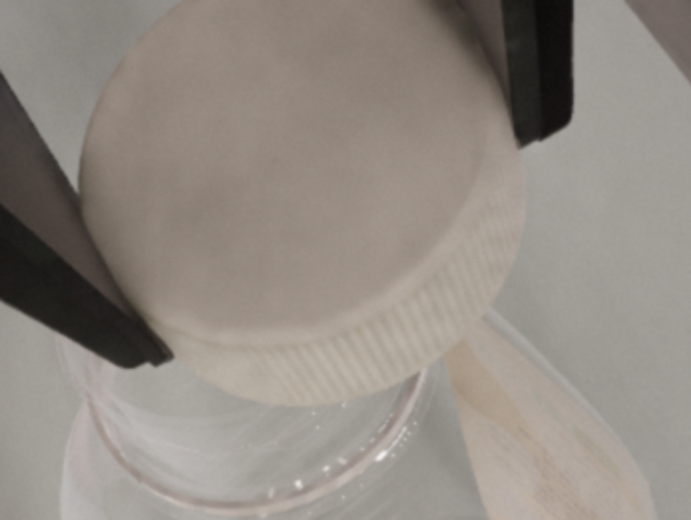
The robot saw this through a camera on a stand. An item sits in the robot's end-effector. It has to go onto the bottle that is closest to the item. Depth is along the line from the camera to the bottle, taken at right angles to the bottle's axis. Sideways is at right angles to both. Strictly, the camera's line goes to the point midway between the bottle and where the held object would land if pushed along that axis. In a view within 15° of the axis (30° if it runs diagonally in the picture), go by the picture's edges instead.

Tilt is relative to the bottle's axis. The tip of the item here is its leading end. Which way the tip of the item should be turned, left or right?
It should be turned to the left.
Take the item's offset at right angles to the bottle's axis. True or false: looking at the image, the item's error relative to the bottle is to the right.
True
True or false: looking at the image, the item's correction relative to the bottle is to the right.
False
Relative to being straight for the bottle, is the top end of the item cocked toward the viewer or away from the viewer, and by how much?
Toward the viewer, 5°
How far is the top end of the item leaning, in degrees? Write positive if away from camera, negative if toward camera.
-5°
